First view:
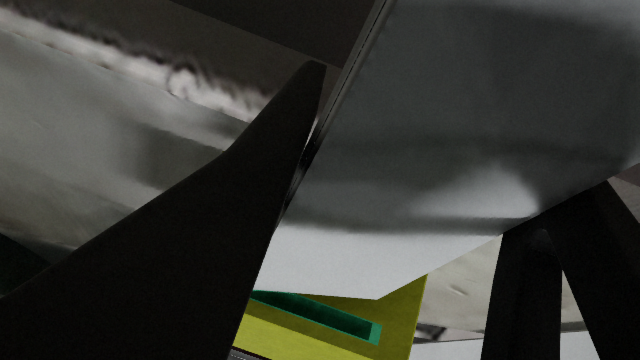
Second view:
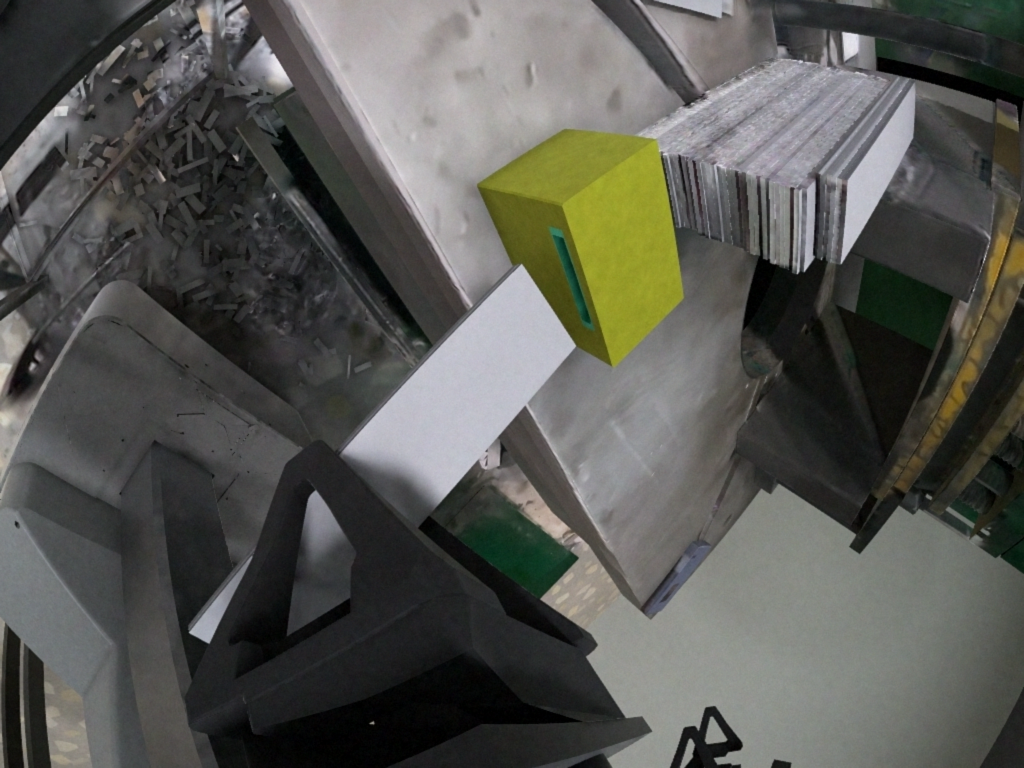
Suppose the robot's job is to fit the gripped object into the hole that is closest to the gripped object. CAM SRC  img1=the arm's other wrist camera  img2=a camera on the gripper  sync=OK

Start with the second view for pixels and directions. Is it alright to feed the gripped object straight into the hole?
No. Swing the gripped object's rear end 6.0° toward the top of the picture and 2.9° further from the camera, pivoting on its leading end. Twist it 14.8° clockwise, as seen from its rear end. Move the gripped object 4 mm nearer to the camera. Then push it straight in.
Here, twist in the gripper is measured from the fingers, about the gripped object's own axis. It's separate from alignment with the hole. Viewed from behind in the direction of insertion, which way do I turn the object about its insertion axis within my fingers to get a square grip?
Clockwise
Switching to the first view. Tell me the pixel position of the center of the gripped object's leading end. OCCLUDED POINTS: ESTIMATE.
[312, 286]
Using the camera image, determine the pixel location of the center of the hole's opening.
[309, 309]
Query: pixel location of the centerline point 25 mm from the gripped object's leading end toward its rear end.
[330, 270]
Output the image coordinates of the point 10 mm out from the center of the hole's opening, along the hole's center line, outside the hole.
[318, 301]
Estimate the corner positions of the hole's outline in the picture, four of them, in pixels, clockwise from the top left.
[250, 278], [372, 323], [368, 340], [244, 295]
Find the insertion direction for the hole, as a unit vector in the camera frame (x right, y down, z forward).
[-0.26, 0.38, 0.89]
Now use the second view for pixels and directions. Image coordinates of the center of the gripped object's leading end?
[546, 306]
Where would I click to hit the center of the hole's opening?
[573, 282]
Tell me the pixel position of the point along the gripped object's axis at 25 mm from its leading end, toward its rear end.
[497, 360]
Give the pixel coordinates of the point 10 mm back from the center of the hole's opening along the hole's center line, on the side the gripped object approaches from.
[552, 300]
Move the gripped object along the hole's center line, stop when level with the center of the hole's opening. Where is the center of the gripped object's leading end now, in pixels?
[570, 286]
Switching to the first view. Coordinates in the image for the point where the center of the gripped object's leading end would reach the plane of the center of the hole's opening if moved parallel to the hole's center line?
[302, 296]
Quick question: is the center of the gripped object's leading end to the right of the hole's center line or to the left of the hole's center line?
left
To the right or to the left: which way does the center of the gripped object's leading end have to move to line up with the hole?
right
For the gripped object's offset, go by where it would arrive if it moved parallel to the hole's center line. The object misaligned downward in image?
No
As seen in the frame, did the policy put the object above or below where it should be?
Above
